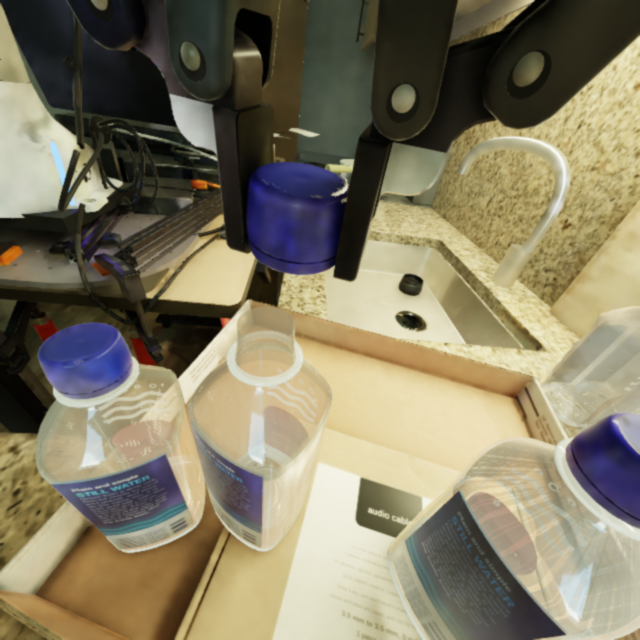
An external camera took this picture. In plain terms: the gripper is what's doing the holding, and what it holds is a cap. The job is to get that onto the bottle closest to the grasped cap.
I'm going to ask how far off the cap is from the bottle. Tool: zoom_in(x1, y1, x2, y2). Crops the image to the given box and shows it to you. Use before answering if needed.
zoom_in(160, 110, 450, 400)
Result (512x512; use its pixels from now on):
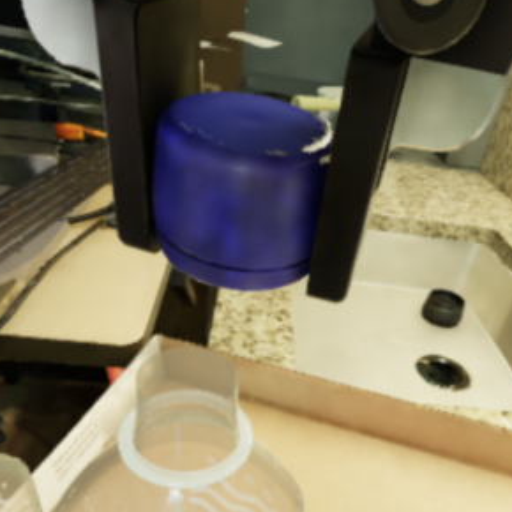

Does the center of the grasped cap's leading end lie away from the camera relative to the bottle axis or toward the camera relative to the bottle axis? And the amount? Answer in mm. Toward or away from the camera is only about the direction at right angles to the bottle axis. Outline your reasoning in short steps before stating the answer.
Leading end at (240, 244), bottle at (188, 376)
Gap along the axis ≈ 34.0 mm
Pushed straight on, it lands at (227, 385)
Its miss has a component of 7.5 px toward the camera
Scale that way ≈ 2.78 px/mm
Offset = 7.5 / 2.78 = 2.7 mm
Answer: Toward, 2.7 mm

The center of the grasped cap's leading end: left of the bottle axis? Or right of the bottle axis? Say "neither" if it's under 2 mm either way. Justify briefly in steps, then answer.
Leading end at (240, 244), bottle at (188, 376)
Gap along the axis ≈ 34.0 mm
Pushed straight on, it lands at (227, 385)
Its miss has a component of 39.8 px right
Scale that way ≈ 4.44 px/mm
Offset = 39.8 / 4.44 = 9.0 mm
Answer: Right

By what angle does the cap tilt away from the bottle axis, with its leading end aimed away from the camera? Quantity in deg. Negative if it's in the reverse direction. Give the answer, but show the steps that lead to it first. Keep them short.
Leading end at (240, 244)
20 mm back along its center line: (251, 132)
If it were straight, that would be at (250, 126)
The difference has a component of 4.4 px toward the camera
At about 1.45 px/mm, that's 4.4 / 1.45 = 3.0 mm
Its top leans asin(3.0 / 20) = 9° that way, so its leading end points away from the camera
Answer: 9
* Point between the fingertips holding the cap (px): (246, 251)
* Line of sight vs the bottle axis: 51 deg
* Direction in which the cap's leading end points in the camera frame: [-0.15, 0.68, 0.71]
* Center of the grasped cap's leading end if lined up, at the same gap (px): (191, 233)
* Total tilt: 9 deg
